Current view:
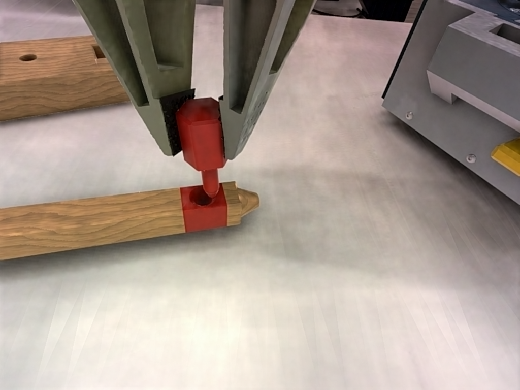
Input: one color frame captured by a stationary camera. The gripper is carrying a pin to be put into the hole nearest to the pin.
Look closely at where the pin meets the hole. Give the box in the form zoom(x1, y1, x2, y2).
zoom(160, 140, 260, 240)
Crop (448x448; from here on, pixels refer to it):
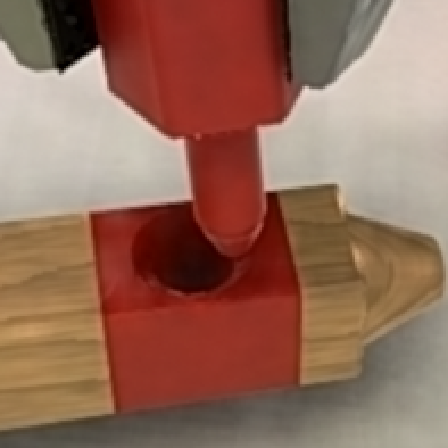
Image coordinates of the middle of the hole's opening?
(193, 249)
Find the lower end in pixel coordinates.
(234, 247)
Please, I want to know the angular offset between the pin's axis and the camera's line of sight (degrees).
44°
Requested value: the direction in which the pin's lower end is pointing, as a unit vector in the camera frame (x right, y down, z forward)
[-0.03, 0.69, 0.72]
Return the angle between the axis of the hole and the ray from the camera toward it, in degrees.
43°
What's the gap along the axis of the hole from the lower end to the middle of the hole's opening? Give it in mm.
3 mm
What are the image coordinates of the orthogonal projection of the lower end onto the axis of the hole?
(191, 227)
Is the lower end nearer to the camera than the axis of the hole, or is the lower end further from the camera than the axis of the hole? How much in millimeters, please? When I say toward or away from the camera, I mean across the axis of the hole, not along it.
nearer, 3 mm
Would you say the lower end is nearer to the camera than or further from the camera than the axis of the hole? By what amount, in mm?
nearer, 3 mm
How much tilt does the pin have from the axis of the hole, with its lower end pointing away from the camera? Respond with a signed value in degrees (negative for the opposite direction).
-1
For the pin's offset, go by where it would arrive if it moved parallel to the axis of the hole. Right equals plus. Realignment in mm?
-4 mm
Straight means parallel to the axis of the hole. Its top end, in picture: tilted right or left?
left
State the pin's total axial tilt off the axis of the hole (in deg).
4°
